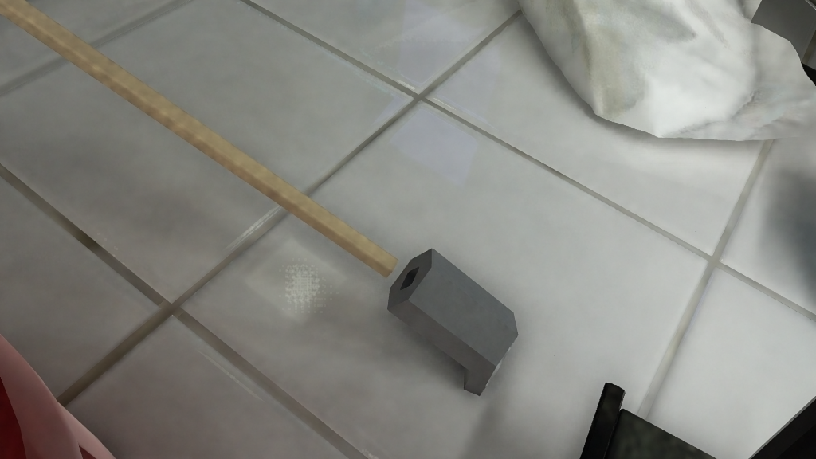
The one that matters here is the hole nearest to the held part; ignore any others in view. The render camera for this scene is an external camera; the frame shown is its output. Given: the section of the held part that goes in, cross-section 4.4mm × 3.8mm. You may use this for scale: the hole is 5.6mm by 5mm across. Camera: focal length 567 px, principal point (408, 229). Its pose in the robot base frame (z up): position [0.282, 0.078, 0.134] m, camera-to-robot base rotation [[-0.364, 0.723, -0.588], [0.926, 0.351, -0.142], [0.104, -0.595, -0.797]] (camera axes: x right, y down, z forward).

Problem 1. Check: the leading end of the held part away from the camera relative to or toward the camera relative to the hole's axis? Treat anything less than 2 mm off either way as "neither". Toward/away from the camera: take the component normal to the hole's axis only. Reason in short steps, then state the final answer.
Leading end at (392, 268), hole at (409, 278)
Gap along the axis ≈ 1.8 mm
Pushed straight in, it lands at (398, 273)
Its miss has a component of 12.4 px away from the camera
Scale that way ≈ 1.36 px/mm
Offset = 12.4 / 1.36 = 9.1 mm
Final answer: away
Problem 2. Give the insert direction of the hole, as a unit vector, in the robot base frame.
[0.00, 0.87, -0.50]
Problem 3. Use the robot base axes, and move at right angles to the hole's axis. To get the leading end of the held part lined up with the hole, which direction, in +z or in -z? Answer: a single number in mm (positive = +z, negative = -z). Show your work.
Move down in the image ≈ -0.7 mm, along [0.83, -0.27, -0.48]
Move away from the camera ≈ -9.1 mm, along [-0.55, -0.41, -0.72]
z: -0.7 × -0.48 + -9.1 × -0.72 = 6.9 mm
Final answer: 6.9
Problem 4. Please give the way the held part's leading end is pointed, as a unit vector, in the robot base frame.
[0.04, 0.93, -0.36]
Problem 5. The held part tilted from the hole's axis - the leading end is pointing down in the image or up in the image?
up
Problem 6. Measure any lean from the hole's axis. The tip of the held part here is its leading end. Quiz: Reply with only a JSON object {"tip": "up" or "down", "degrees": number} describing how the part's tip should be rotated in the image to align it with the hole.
{"tip": "down", "degrees": 3}
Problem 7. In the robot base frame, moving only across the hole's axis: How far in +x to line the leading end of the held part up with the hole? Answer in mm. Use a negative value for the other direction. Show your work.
Move down in the image ≈ -0.7 mm, along [0.83, -0.27, -0.48]
Move away from the camera ≈ -9.1 mm, along [-0.55, -0.41, -0.72]
x: -0.7 × 0.83 + -9.1 × -0.55 = 4.4 mm
Final answer: 4.4
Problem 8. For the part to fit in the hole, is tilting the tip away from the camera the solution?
Yes
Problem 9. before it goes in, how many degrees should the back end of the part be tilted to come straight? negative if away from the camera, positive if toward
+9°
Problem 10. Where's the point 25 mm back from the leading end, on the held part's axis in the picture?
(304, 208)
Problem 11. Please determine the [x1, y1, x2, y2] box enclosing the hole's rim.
[399, 265, 420, 291]
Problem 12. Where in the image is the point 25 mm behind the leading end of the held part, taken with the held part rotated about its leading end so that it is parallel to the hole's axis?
(307, 204)
